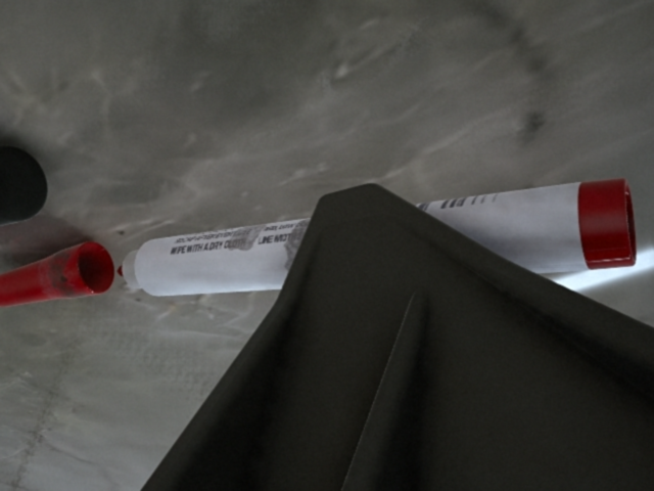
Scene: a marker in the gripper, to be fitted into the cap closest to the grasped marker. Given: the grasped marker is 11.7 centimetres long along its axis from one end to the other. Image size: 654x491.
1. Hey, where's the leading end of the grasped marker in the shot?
x=117, y=271

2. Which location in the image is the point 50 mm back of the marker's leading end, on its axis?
x=270, y=256

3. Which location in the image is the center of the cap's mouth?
x=96, y=267

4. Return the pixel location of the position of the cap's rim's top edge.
x=90, y=243

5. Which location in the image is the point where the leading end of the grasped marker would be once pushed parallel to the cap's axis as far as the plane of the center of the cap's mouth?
x=96, y=276

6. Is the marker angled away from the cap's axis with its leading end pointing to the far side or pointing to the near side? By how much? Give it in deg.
far side, 14 degrees

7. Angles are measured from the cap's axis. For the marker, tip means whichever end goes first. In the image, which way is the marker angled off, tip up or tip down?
Tip up

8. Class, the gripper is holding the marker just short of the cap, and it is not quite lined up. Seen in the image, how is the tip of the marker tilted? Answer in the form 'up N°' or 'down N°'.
up 5°

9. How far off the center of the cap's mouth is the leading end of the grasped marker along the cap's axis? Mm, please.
6.9 mm

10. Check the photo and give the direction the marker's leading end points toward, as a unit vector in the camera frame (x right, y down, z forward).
[-0.84, 0.09, 0.54]
